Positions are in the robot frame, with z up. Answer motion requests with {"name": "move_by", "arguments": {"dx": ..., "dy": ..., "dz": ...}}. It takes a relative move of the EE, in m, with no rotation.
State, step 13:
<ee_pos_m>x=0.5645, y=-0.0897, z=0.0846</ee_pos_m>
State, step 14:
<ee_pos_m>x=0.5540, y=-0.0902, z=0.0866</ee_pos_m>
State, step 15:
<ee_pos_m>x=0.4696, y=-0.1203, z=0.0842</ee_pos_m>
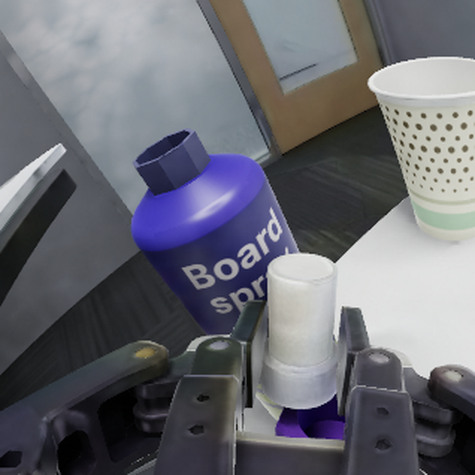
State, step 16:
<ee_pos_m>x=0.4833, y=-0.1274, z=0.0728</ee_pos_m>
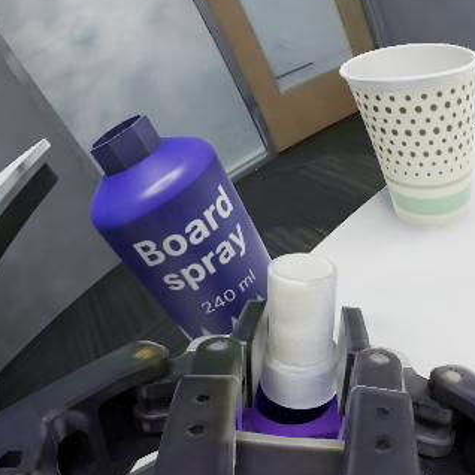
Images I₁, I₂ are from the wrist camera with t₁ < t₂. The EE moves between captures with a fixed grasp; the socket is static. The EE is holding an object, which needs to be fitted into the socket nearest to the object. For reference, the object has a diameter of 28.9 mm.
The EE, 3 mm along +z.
{"name": "move_by", "arguments": {"dx": 0.0000, "dy": 0.0000, "dz": 0.0030}}
